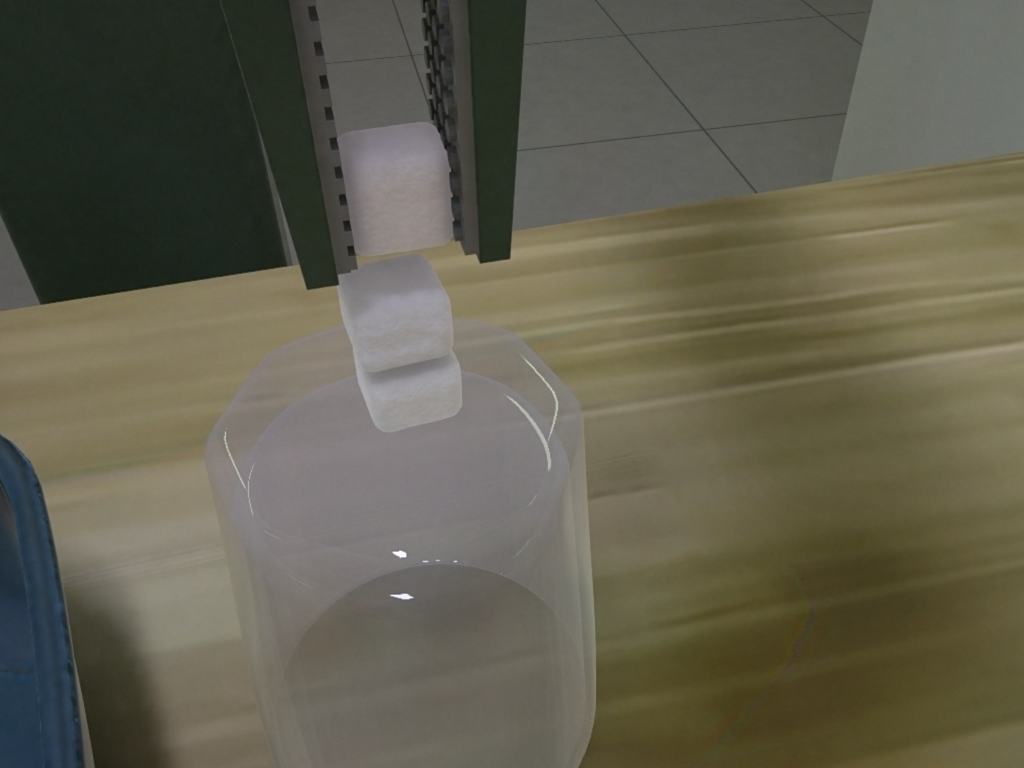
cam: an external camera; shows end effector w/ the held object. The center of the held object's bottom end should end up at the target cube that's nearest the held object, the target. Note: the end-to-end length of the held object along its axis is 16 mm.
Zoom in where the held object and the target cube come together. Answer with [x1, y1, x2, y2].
[260, 60, 530, 330]
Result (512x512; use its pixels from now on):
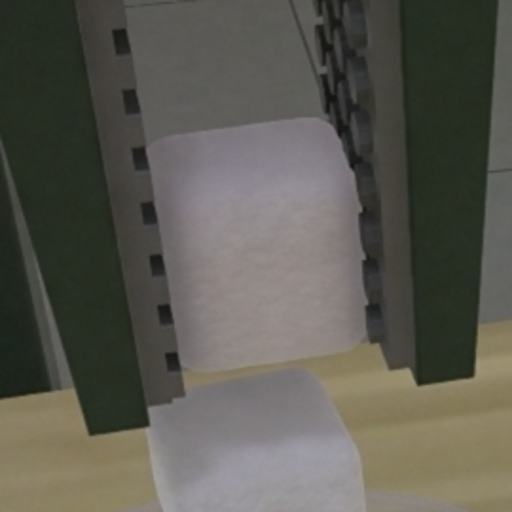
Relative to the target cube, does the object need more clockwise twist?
No.
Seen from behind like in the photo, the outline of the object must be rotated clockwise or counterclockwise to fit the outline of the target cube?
counterclockwise
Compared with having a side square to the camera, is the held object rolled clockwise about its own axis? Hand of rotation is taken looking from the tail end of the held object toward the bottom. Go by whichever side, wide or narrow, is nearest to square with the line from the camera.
No
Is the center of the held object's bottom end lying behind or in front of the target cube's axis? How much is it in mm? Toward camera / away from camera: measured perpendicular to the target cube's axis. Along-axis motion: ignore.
Behind, 1 mm
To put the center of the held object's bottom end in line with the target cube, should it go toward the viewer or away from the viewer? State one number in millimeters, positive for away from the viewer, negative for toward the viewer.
-1
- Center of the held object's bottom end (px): (265, 333)
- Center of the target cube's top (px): (248, 417)
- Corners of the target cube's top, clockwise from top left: (144, 387), (309, 354), (358, 448), (180, 486)
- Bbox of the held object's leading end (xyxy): [162, 281, 373, 389]
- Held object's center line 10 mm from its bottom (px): (253, 225)
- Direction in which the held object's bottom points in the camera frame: [0.01, 0.74, 0.67]
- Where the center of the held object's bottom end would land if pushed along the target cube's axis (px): (274, 409)
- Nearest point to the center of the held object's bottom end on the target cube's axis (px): (239, 341)
